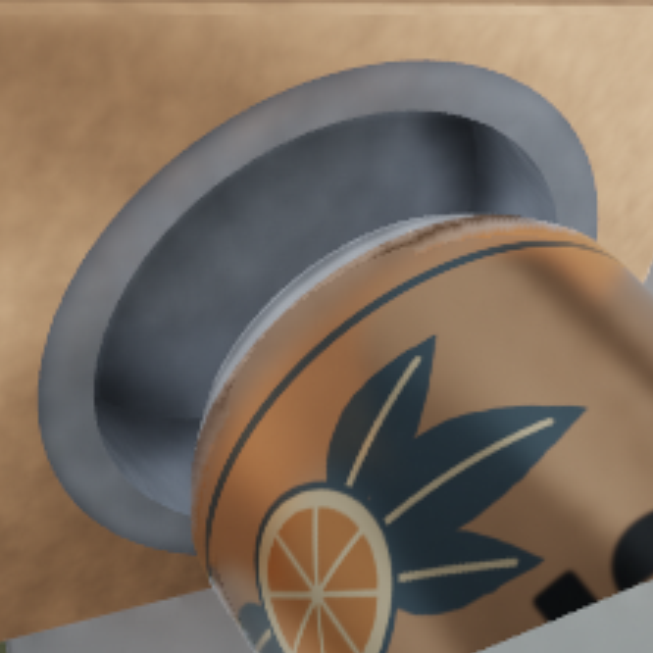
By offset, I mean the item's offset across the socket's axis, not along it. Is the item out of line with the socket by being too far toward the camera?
No
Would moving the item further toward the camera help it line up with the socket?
Yes
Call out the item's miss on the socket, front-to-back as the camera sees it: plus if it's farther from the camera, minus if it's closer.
+4 mm
